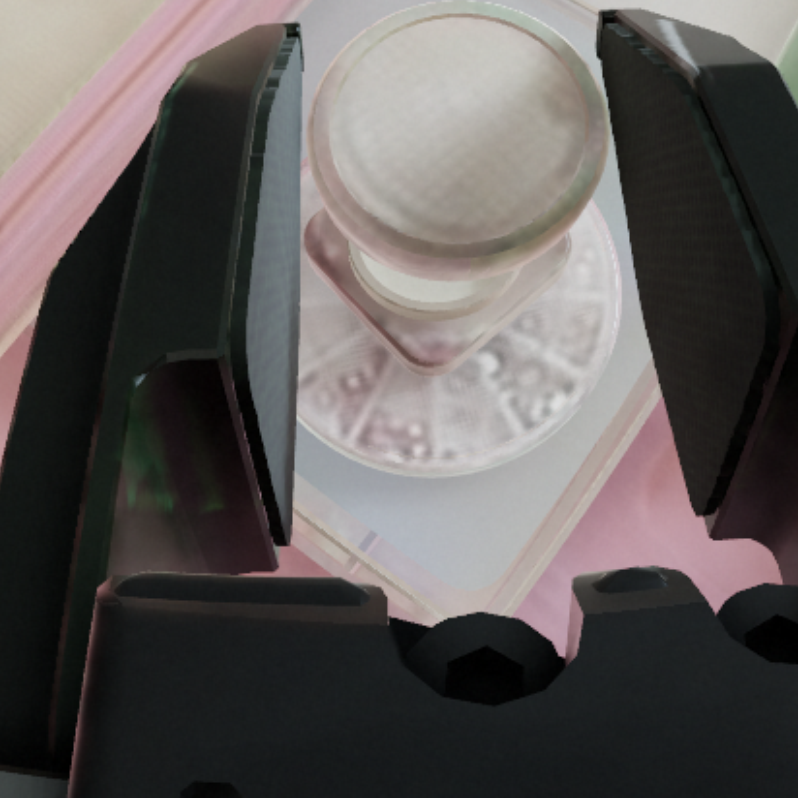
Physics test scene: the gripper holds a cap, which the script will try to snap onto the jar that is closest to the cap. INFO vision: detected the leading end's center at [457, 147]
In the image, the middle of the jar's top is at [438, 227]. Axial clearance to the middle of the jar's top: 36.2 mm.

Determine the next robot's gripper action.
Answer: Tilt the cap's rear end 5° away from the camera, pivoting on its leading end. Shift the cap 0.15 cm left and 0.59 cm away from the camera. Then guide it straight on.
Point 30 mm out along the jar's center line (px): [445, 126]
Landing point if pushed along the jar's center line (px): [445, 267]
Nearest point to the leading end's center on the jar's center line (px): [447, 98]
